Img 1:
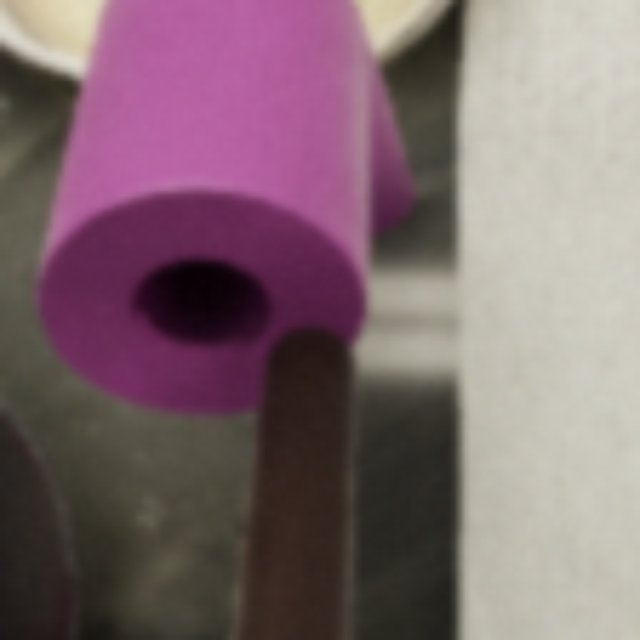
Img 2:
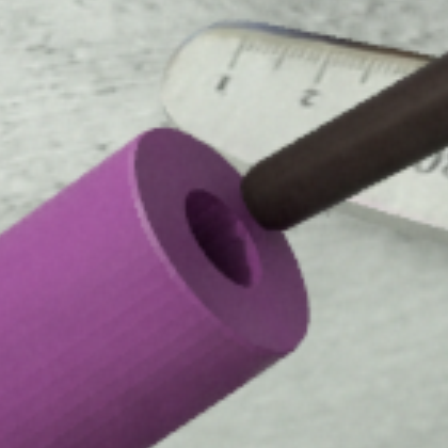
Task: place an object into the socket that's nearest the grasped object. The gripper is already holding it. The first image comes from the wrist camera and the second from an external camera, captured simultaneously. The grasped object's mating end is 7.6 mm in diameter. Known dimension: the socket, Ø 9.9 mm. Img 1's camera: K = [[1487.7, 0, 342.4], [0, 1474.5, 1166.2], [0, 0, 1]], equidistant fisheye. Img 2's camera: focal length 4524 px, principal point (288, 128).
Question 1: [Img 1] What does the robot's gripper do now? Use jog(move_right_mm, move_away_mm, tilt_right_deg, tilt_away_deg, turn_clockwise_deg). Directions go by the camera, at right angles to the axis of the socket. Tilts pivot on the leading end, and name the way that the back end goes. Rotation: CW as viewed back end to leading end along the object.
jog(-8.0, -2.8, 1, -6, 0)
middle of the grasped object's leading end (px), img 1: (312, 344)
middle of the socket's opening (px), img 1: (201, 310)
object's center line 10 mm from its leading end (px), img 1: (304, 450)
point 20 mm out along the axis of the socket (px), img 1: (180, 518)
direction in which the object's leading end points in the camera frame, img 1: [0.05, -0.99, 0.15]
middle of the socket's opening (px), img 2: (223, 238)
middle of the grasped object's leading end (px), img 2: (252, 206)
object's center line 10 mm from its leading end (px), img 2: (344, 157)
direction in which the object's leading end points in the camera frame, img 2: [-0.81, 0.45, 0.39]
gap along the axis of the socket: 0.2 mm
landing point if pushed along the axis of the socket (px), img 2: (251, 207)
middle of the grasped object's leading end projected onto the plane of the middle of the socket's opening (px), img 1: (312, 343)

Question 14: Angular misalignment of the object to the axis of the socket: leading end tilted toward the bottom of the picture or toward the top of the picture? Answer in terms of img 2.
up

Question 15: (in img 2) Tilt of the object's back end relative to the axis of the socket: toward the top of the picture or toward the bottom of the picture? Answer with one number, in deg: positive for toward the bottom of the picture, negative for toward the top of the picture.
+6
